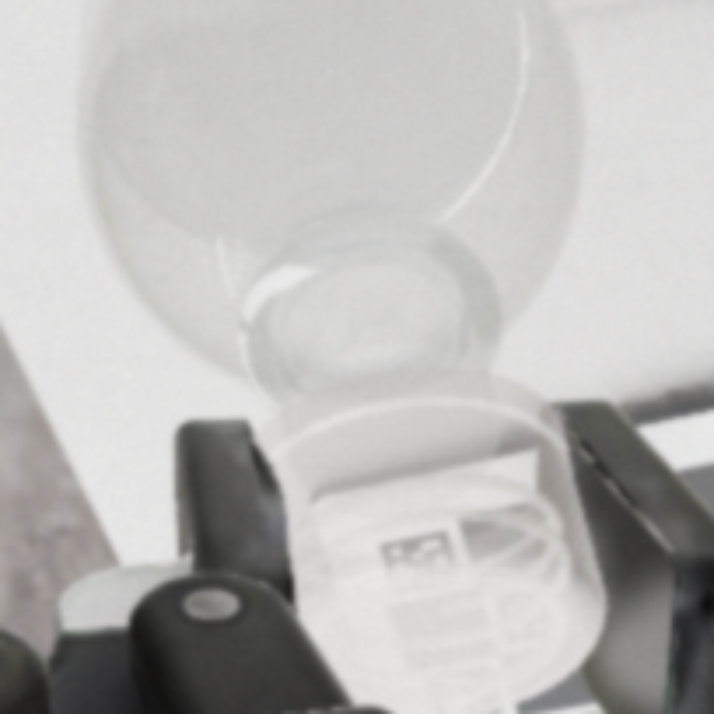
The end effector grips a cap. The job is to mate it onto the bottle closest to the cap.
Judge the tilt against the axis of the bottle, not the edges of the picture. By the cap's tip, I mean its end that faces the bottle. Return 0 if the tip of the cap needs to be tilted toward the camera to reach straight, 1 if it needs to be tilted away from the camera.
1
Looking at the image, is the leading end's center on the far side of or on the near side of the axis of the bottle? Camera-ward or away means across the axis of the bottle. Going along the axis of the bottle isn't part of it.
Near side
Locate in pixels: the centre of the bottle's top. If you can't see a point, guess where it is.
(371, 340)
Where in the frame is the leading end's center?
(400, 466)
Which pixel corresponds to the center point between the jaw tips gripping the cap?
(389, 495)
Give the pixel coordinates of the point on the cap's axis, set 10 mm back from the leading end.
(417, 557)
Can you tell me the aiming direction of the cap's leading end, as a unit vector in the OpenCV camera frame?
[-0.03, -0.75, 0.66]
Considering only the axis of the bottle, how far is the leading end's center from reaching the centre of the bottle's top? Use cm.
3.89 cm
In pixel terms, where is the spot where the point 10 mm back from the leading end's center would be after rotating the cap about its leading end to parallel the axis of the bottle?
(415, 533)
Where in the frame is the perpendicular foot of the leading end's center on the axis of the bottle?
(419, 552)
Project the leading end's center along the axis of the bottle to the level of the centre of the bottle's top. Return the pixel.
(354, 263)
